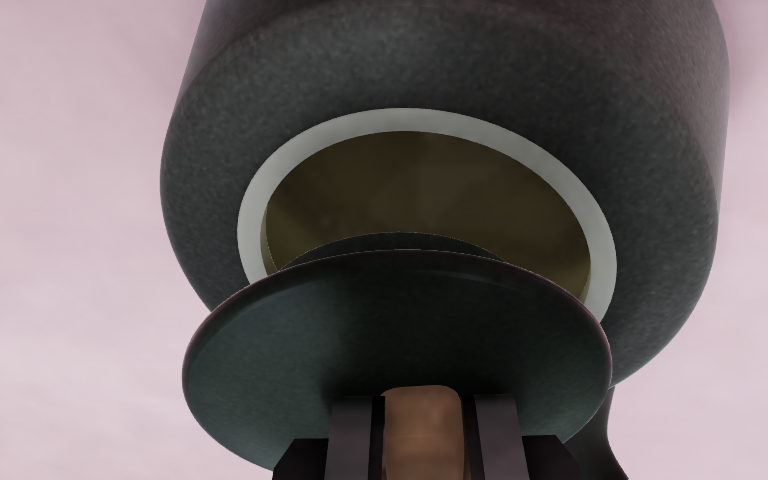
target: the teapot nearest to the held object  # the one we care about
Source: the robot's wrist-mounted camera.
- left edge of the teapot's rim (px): (259, 236)
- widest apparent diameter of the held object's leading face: 280 px
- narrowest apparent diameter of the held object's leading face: 162 px
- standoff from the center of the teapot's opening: 7.2 mm
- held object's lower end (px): (394, 321)
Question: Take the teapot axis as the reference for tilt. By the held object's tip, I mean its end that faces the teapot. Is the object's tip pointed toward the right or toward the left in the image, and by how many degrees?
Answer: Toward the left, 12°
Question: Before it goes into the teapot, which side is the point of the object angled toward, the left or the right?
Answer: It's angled toward the left.
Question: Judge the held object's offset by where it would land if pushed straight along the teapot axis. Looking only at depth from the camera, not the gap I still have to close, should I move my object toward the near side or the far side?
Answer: Toward the near side.
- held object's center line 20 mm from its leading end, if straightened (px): (371, 430)
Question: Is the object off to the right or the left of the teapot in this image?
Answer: The left
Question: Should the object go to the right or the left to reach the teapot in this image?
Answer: The right
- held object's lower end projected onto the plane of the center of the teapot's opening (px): (401, 288)
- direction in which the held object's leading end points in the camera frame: [-0.02, -0.76, 0.65]
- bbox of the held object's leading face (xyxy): [254, 230, 534, 393]
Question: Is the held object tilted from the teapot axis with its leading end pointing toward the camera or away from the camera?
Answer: toward
